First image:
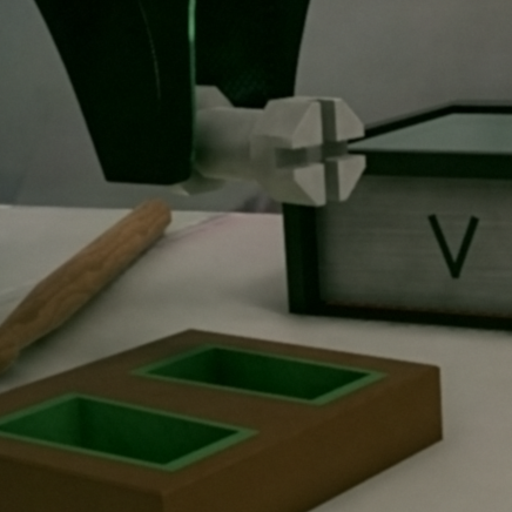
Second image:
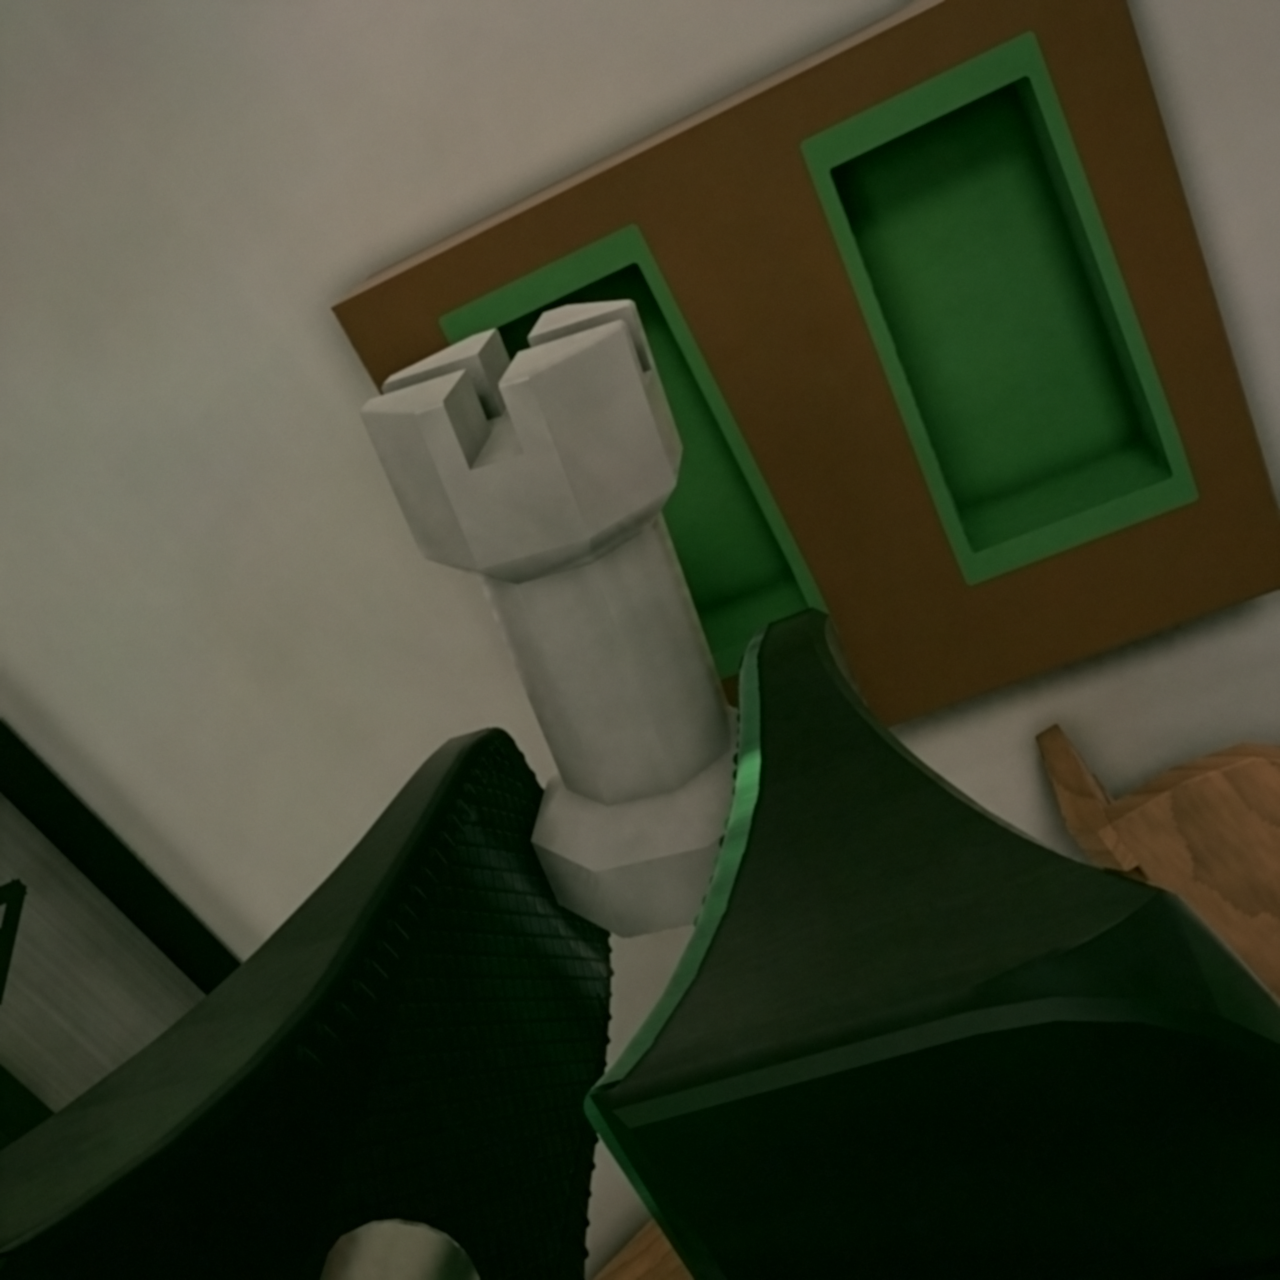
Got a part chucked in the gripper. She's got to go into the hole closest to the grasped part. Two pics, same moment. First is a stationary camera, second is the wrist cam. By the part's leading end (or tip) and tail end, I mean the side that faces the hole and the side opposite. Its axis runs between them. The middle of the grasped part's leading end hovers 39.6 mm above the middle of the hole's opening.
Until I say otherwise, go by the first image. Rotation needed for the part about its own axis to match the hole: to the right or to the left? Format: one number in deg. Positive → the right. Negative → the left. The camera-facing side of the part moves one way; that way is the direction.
7
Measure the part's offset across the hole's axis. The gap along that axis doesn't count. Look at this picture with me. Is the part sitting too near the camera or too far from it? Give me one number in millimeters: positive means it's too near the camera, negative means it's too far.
+7.4 mm
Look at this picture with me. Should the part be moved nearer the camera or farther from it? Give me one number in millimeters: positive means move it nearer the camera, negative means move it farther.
-7.4 mm
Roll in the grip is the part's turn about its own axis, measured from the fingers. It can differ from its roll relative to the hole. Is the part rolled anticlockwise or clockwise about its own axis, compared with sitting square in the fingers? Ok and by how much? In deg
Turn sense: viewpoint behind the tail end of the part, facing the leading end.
clockwise, 7°
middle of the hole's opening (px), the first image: (258, 372)
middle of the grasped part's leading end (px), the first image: (255, 198)
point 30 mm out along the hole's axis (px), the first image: (248, 237)
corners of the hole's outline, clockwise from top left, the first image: (143, 372), (214, 347), (374, 372), (307, 401)
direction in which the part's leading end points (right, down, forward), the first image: [0.04, 0.97, 0.25]
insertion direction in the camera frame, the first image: [0.04, 0.97, 0.24]
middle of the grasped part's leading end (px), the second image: (614, 565)
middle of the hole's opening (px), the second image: (642, 485)
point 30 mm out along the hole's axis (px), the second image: (615, 597)
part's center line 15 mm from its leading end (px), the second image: (594, 644)
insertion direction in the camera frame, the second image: [0.09, -0.45, 0.89]
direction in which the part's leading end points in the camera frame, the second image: [0.09, -0.45, 0.89]
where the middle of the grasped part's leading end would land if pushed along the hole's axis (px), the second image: (650, 422)
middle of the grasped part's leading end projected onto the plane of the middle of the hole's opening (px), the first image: (268, 381)
